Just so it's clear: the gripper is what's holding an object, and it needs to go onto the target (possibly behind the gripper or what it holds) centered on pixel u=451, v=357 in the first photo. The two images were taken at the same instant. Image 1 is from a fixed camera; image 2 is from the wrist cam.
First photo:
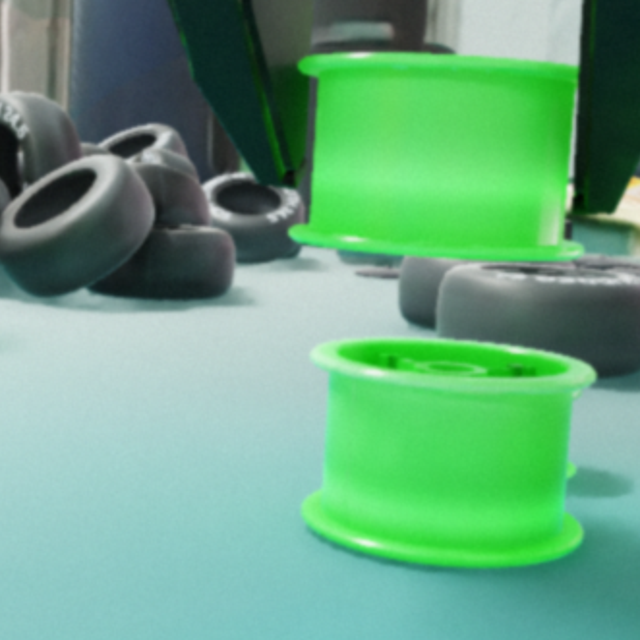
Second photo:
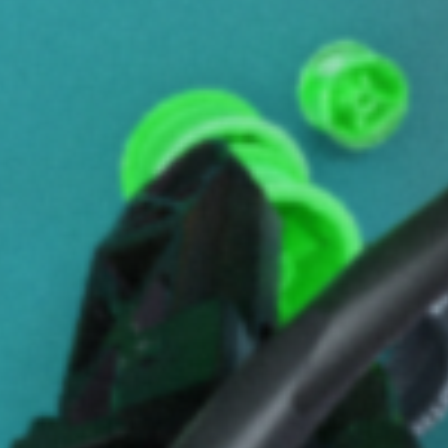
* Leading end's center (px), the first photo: (433, 246)
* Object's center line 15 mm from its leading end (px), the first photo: (443, 116)
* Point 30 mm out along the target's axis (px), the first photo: (468, 104)
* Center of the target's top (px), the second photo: (231, 200)
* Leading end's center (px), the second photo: (232, 229)
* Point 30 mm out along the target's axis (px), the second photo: (290, 262)
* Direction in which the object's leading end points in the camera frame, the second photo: [-0.32, -0.36, 0.88]
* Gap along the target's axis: 1.3 cm
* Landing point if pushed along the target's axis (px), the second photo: (208, 204)
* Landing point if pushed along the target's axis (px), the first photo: (425, 359)

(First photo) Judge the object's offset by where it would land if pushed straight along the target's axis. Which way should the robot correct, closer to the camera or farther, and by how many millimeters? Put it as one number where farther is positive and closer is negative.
+4 mm

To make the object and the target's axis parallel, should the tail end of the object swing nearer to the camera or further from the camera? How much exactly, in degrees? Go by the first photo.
1 deg further

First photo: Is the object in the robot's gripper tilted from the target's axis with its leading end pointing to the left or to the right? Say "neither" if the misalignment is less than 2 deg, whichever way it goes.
neither

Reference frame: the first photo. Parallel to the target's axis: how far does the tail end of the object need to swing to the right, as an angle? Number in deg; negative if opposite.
0
